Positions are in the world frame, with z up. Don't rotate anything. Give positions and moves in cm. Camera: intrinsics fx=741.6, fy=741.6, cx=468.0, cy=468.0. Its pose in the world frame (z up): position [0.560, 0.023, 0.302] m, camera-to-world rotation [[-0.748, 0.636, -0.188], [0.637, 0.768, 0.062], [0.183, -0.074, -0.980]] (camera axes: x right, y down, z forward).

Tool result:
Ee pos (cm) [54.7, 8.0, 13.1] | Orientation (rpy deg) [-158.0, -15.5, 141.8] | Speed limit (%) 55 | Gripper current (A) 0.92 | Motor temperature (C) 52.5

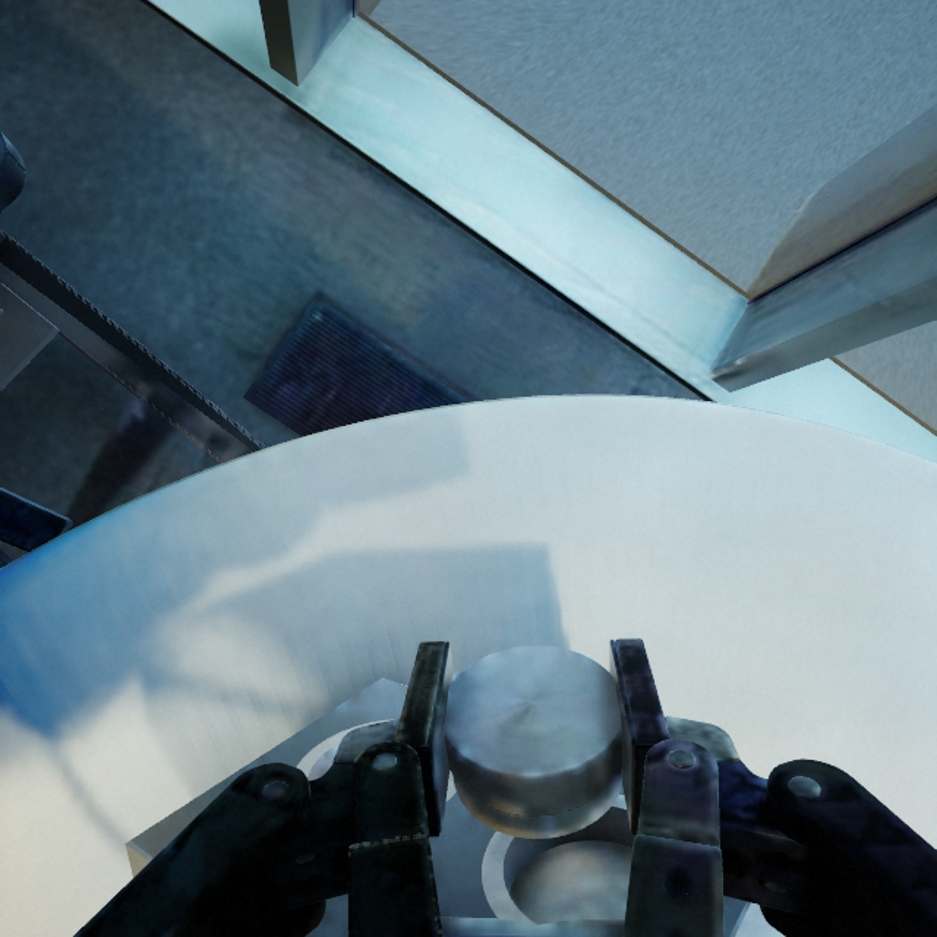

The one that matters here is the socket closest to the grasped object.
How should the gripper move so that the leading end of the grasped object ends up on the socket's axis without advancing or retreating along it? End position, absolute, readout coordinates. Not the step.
[54.0, 8.6, 13.6]
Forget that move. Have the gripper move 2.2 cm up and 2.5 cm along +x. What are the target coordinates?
[57.2, 8.0, 15.3]
